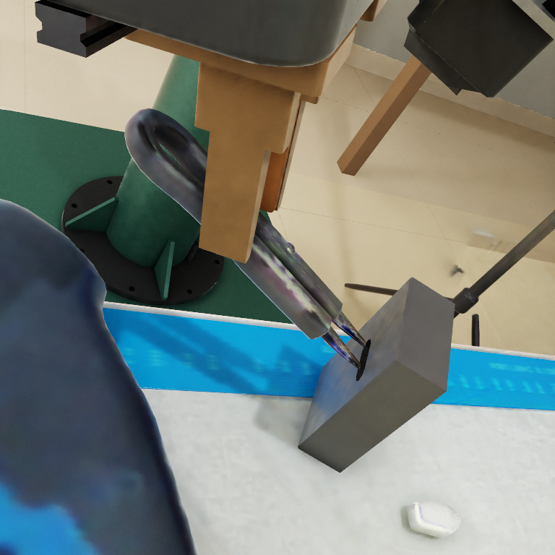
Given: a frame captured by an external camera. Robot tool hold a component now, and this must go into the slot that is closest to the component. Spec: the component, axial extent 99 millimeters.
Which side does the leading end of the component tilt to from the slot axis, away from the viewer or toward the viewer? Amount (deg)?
13° away

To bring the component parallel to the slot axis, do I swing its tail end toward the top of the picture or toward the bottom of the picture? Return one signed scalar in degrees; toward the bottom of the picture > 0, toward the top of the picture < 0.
+14

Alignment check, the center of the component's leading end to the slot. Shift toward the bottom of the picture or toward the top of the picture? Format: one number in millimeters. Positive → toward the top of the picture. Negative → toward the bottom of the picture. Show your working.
Leading end at (362, 355), slot at (363, 359)
Gap along the axis ≈ 0.8 mm
Pushed straight in, it lands at (364, 357)
Its miss has a component of 2.8 px toward the top of the picture
Scale that way ≈ 3.17 px/mm
Offset = 2.8 / 3.17 = 0.9 mm
So: -0.9

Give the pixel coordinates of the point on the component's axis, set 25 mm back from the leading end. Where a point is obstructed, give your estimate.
(312, 302)

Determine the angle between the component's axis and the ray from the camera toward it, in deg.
61

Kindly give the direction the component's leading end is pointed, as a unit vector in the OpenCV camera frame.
[0.65, 0.69, 0.31]

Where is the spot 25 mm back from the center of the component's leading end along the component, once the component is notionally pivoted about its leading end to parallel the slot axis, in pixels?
(295, 315)

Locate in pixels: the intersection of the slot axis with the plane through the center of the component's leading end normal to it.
(361, 358)
